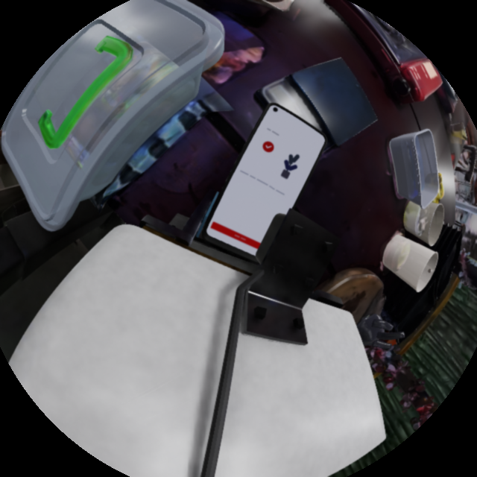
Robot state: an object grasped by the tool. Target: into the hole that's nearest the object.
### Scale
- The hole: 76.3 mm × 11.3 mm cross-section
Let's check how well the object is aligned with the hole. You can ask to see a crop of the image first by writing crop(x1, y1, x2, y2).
crop(170, 100, 390, 320)
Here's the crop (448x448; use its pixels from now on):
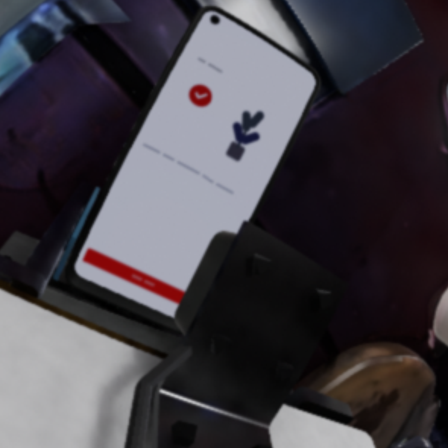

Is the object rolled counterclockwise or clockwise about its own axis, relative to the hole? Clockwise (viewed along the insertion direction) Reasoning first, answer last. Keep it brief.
Across its leading end, its midline runs from (66, 283) to (182, 333)
Matched to the hole, that would run from (66, 285) to (180, 331)
So it's rolled about 4° clockwise
Final answer: clockwise

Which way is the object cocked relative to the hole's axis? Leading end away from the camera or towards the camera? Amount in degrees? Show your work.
If it were straight, the object would be seen about 70° from end-on
It's seen about 72° from end-on
Its tail end leans 72 - 70 = 2° away from the camera, so its leading end points towards the camera
Final answer: towards, 2 degrees

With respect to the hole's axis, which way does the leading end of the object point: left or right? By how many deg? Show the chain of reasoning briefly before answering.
Leading end at (126, 309)
50 mm back along its center line: (171, 222)
If it were straight, that would be at (170, 221)
The difference has a component of 1.6 px right
At about 2.06 px/mm, that's 1.6 / 2.06 = 0.8 mm
Its tail end leans asin(0.8 / 50) = 1° that way, so its leading end points left
Final answer: left, 1 degree

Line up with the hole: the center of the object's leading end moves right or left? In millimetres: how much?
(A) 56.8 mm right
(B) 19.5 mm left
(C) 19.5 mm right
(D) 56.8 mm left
B

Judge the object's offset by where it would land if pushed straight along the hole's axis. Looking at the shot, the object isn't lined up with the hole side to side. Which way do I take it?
Left
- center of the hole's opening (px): (90, 297)
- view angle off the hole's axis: 69 degrees
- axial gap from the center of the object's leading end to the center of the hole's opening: 5.7 mm
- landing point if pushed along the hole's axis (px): (121, 318)
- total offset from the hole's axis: 21.4 mm
